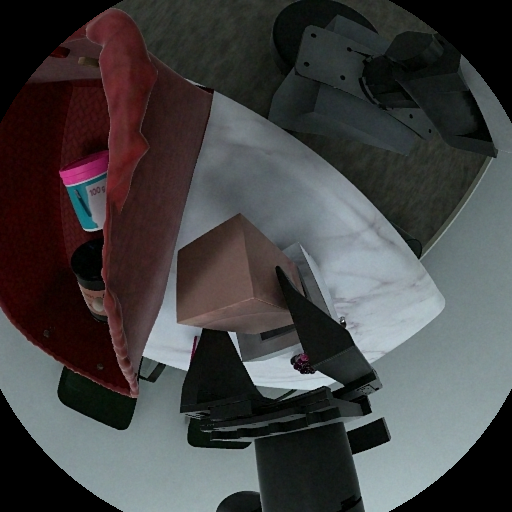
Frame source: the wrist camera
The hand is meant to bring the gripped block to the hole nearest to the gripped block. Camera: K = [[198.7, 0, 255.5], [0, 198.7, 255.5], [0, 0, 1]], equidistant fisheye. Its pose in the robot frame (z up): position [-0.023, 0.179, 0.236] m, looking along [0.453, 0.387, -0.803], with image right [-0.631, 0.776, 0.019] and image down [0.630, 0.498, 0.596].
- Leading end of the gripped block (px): [275, 300]
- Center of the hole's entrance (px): [279, 305]
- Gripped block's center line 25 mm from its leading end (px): [263, 295]
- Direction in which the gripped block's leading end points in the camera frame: [0.51, 0.37, 0.77]
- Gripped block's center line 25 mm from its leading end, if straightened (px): [263, 294]
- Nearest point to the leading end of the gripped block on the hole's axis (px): [274, 303]
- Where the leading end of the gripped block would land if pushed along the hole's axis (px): [280, 302]
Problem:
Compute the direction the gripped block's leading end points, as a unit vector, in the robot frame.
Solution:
[0.26, 0.88, -0.39]
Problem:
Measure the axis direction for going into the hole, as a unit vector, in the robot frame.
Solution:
[0.26, 0.90, -0.36]
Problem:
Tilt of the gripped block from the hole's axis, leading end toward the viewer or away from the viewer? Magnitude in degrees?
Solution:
1.4° away
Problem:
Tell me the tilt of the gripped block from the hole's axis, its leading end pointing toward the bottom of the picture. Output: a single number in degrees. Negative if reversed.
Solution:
-1.3
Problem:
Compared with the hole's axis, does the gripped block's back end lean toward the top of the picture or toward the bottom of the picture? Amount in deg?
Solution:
1.3° down
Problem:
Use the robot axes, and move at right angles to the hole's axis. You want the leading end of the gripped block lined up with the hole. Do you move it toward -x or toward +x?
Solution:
+x
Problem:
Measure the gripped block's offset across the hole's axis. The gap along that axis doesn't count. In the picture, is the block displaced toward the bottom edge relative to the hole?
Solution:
No
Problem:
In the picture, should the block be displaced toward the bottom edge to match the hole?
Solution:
Yes
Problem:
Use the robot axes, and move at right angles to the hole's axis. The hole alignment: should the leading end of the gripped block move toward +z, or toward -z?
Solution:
+z
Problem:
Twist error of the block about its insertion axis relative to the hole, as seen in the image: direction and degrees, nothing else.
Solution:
clockwise 6.3°
